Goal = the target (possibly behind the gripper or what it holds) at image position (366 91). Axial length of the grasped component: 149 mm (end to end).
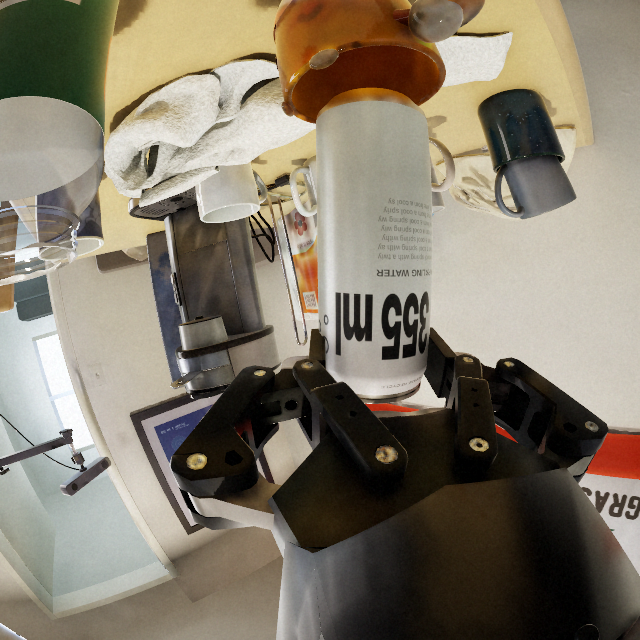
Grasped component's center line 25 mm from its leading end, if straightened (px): (382, 147)
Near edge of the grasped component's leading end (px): (363, 86)
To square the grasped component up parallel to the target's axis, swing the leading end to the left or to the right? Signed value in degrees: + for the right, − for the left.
-12
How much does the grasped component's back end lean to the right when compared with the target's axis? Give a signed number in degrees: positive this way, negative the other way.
-12
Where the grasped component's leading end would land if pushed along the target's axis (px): (366, 95)
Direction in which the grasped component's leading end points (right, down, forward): [-0.01, -0.98, -0.20]
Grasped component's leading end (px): (370, 107)
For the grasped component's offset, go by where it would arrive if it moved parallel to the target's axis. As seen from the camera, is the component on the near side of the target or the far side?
far
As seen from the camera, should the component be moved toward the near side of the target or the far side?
near
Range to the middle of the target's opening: 18.0 cm
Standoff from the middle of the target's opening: 0.78 cm
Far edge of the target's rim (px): (375, 120)
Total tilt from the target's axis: 12°
